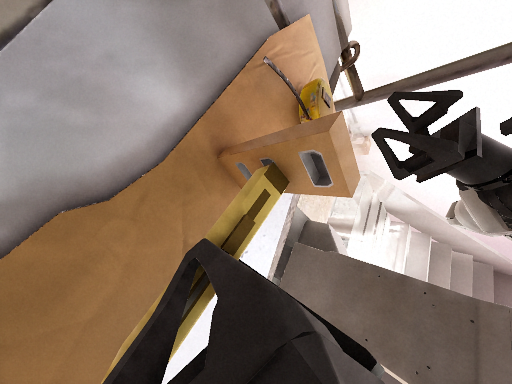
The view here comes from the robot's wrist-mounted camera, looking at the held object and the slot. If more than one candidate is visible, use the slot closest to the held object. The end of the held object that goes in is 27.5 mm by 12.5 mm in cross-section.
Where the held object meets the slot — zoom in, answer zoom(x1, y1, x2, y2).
zoom(190, 120, 330, 260)
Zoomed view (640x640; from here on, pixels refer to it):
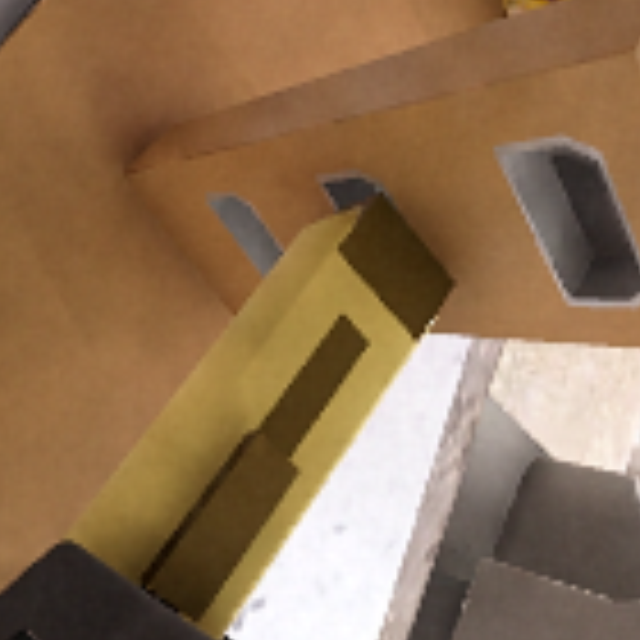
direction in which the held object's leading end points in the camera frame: [0.54, -0.72, 0.43]

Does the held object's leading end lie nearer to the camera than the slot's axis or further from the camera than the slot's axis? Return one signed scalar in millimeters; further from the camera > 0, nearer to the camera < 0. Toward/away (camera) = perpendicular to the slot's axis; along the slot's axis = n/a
-2.8

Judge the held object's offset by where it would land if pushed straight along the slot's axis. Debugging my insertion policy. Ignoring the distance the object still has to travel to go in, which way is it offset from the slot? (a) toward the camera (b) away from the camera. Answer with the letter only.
a

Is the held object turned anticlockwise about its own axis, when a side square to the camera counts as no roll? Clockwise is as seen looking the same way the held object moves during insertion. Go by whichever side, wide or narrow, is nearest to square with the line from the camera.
no
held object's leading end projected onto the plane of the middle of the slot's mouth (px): x=400, y=241
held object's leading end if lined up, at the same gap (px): x=381, y=244
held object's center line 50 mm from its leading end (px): x=236, y=466
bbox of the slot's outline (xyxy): [321, 177, 439, 296]
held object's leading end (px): x=397, y=245
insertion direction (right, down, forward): [0.56, -0.71, 0.42]

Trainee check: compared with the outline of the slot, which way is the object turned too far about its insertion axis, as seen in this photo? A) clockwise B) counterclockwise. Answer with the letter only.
B
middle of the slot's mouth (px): x=384, y=240
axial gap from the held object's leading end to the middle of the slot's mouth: 1.2 mm

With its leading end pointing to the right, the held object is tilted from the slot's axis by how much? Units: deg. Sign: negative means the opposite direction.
-1
